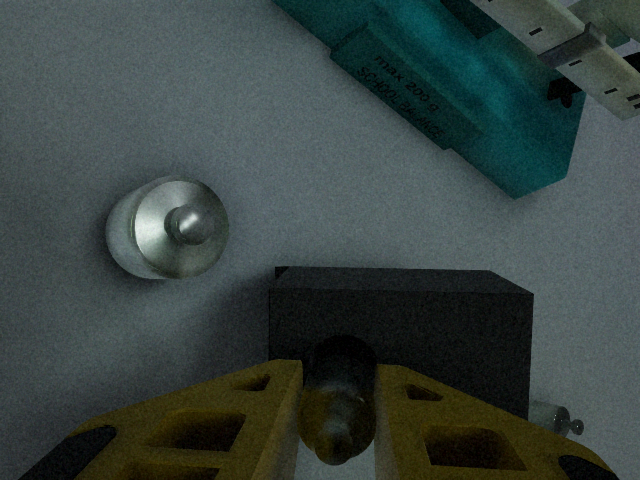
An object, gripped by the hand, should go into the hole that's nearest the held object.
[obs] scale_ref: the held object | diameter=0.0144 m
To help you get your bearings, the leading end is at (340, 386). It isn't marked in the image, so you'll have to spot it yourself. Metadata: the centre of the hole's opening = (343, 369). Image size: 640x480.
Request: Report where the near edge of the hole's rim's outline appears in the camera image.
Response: (346, 334)
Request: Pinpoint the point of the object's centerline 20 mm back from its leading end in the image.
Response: (334, 440)
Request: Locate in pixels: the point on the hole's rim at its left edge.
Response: (308, 365)
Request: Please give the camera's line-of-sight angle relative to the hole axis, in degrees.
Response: 19.4°
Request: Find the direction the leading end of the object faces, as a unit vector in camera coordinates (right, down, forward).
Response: [0.09, -0.16, 0.98]
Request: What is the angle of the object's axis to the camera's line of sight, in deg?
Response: 26.1°
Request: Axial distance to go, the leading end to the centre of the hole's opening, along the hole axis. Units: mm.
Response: 3.1 mm
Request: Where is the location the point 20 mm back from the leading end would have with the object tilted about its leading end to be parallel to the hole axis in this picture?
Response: (336, 431)
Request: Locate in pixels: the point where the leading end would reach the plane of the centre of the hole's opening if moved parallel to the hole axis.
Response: (340, 381)
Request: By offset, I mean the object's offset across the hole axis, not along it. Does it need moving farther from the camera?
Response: No.
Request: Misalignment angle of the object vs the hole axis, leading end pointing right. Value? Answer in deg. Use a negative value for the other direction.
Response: +0.7
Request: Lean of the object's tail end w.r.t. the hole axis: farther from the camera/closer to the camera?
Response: farther
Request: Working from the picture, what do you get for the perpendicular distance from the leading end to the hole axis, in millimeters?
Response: 2.6 mm
